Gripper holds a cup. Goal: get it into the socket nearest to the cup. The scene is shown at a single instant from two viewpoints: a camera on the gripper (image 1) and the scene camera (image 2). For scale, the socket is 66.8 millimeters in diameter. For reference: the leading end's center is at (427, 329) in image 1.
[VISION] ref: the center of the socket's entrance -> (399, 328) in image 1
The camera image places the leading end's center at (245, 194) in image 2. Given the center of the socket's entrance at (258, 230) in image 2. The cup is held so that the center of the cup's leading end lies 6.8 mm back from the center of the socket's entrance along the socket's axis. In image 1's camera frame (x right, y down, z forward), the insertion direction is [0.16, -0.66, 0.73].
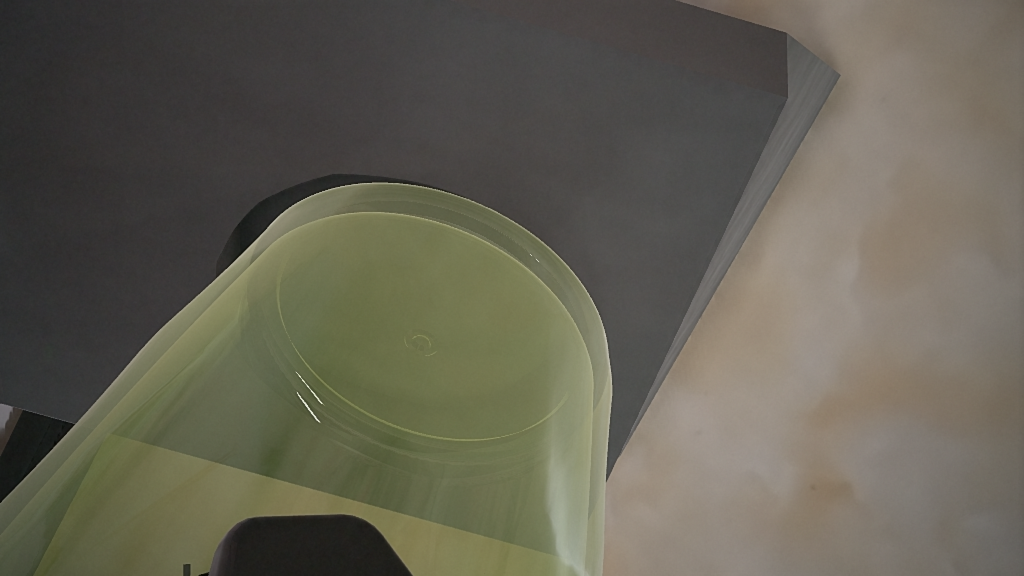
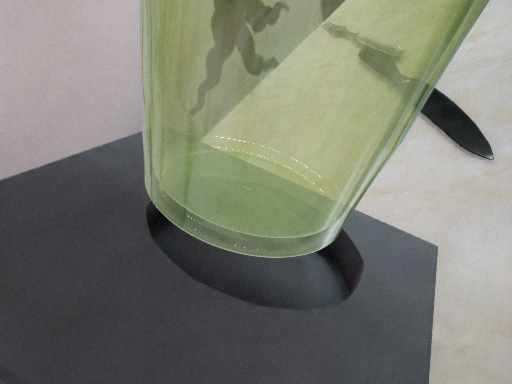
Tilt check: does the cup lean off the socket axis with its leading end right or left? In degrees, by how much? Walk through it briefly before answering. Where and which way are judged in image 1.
Leading end at (427, 329)
30 mm back along its center line: (368, 465)
If it were straight, that would be at (383, 469)
The difference has a component of 15.5 px left
At about 6.76 px/mm, that's 15.5 / 6.76 = 2.3 mm
Its rear end leans asin(2.3 / 30) = 4° that way, so its leading end points right
Final answer: right, 4 degrees

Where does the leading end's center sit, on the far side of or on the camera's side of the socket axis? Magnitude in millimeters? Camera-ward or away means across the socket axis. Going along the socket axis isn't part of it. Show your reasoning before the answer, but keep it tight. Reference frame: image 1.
Image 1: leading end at (427, 329), socket at (399, 328)
Image 2: leading end at (245, 194), socket at (258, 230)
Let g be the gap along the axis, d the offset away from image 1's camera, and s the offset to the right in image 1
s ≈ 4.6 mm
In image 1 it looks -1.3 mm out along the axis: 0.73 g + 0.69 d - 0.01 s = -1.3
In image 2 it looks -7.4 mm across the axis (right is positive): 0.96 d + 0.28 s = -7.4
Solving: g = 6.8 mm, d = -9.0 mm
Final answer: camera's side, 9.0 mm
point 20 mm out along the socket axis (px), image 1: (370, 412)
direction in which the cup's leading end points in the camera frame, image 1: [0.24, -0.64, 0.73]
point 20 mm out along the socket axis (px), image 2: (277, 173)
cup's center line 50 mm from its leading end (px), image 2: (291, 34)
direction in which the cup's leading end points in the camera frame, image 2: [-0.25, 0.83, 0.50]
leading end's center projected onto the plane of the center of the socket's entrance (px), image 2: (239, 212)
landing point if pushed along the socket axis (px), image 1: (436, 302)
